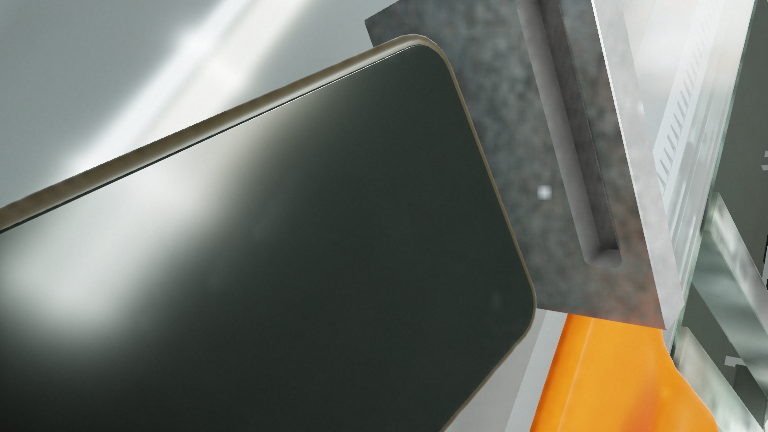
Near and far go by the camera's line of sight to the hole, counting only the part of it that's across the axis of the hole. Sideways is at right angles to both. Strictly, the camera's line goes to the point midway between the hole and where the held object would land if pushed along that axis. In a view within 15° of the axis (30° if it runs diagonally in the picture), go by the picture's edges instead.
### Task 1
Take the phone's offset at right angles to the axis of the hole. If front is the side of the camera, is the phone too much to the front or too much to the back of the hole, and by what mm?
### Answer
Too much to the back, 4.4 mm.
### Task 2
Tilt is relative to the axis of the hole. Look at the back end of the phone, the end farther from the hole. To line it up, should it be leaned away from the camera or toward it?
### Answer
Toward it
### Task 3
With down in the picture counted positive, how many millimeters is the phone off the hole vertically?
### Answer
-4.1 mm
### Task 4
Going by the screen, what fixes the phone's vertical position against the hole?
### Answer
Bring it lower
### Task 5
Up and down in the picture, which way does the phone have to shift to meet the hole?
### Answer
Down
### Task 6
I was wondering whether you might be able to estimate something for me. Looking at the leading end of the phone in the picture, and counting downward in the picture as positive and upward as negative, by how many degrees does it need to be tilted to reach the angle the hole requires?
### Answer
+2°
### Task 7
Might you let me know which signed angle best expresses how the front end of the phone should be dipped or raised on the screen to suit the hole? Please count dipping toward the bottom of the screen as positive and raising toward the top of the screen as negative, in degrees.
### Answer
+2°
